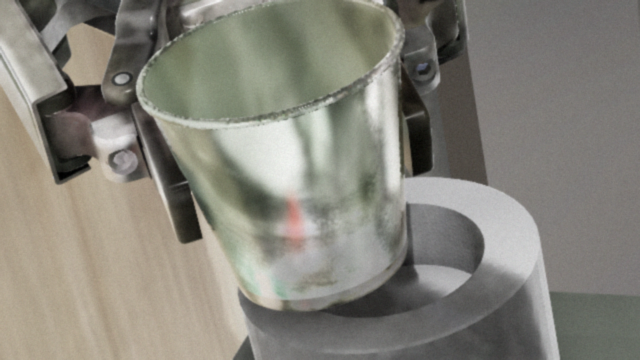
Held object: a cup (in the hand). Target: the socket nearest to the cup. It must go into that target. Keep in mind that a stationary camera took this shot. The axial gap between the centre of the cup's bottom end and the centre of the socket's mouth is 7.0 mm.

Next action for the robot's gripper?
Swing the cup's tail end 2 deg to the near side, pivoting on its lower end. Shift the cup 17 mm right and 7 mm to the far side. Then push it straight in.
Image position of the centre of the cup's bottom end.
(323, 265)
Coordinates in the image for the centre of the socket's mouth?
(386, 258)
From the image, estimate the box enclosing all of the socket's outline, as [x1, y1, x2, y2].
[289, 203, 484, 317]
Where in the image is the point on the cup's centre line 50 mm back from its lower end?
(281, 102)
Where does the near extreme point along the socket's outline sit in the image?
(400, 313)
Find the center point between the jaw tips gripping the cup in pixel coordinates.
(309, 191)
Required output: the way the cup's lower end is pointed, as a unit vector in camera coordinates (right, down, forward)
[0.21, 0.86, 0.47]
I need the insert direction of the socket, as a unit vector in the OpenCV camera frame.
[0.20, 0.84, 0.50]
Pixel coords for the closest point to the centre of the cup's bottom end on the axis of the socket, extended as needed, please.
(381, 237)
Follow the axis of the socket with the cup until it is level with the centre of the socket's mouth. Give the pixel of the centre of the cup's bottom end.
(328, 286)
